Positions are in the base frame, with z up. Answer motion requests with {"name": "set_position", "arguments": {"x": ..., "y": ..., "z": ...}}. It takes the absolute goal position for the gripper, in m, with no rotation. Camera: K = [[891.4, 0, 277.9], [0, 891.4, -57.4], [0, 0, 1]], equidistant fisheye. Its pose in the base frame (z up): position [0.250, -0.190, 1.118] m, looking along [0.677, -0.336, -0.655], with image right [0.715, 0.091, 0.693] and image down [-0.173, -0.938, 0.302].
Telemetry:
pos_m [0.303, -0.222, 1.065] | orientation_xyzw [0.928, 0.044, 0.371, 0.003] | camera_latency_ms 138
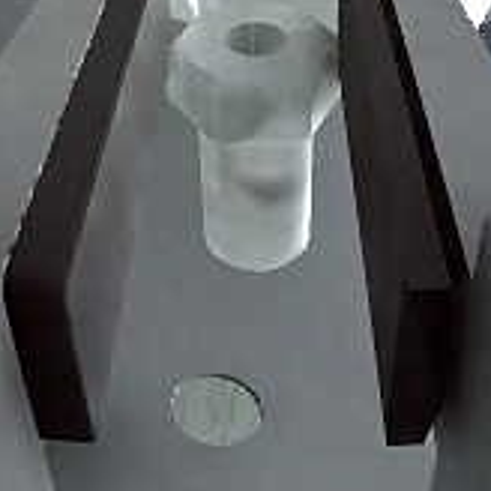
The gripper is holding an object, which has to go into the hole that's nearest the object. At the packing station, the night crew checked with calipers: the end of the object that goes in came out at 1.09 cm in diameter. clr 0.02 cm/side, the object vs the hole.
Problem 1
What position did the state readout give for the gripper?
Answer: [0.303, -0.222, 1.065]
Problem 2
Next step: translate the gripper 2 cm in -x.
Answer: {"name": "set_position", "arguments": {"x": 0.283, "y": -0.222, "z": 1.065}}
